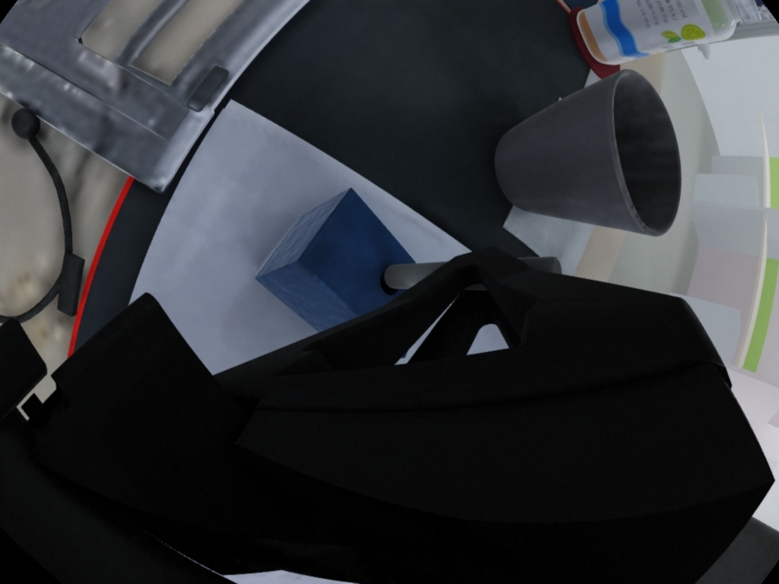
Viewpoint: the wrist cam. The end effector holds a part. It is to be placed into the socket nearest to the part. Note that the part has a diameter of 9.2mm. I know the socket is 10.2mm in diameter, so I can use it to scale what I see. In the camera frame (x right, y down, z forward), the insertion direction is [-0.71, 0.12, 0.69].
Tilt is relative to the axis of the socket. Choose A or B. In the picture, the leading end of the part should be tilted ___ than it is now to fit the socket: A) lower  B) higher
A

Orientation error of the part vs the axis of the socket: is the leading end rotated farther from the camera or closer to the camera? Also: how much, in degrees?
7° farther

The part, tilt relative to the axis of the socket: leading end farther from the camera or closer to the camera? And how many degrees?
7° farther

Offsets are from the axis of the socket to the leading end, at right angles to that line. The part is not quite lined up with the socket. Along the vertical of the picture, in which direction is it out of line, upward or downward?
Upward

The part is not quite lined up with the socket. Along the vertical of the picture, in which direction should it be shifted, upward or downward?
Downward

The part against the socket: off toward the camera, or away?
away

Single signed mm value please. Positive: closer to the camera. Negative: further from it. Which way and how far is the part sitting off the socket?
-1.3
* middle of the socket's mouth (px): (389, 282)
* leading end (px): (392, 276)
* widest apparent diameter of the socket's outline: 26 px
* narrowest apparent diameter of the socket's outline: 18 px
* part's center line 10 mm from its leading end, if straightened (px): (412, 272)
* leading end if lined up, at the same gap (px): (391, 282)
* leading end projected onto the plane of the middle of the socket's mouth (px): (390, 276)
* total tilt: 10°
